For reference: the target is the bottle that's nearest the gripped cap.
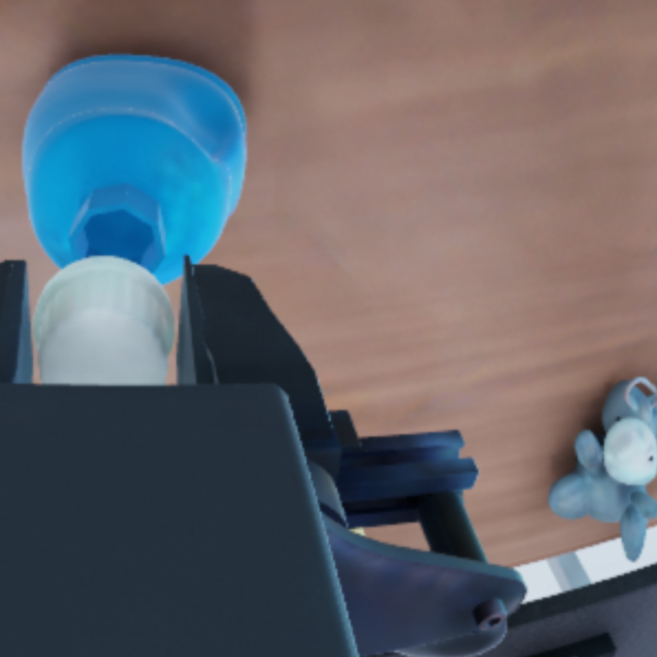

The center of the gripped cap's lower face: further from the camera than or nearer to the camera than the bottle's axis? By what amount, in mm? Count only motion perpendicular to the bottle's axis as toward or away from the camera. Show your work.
Leading end at [104, 321], bottle at [116, 248]
Gap along the axis ≈ 20.1 mm
Pushed straight on, it lands at [111, 274]
Its miss has a component of 26.8 px further from the camera
Scale that way ≈ 4.28 px/mm
Offset = 26.8 / 4.28 = 6.3 mm
=> Further, 6.3 mm

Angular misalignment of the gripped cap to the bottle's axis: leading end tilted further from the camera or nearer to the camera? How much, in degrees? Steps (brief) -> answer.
If it were straight, the gripped cap would be seen about 30° from end-on
It's seen about 19° from end-on
Its tail end leans 30 - 19 = 11° nearer to the camera, so its leading end points further from the camera
=> Further, 11°

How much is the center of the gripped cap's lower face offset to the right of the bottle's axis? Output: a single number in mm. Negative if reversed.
-0.1

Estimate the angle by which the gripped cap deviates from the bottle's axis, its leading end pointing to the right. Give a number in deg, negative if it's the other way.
-2
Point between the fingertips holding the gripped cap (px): [103, 323]
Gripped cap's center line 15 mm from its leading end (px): [103, 349]
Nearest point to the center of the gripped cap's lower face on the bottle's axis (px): [109, 292]
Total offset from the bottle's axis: 6.3 mm
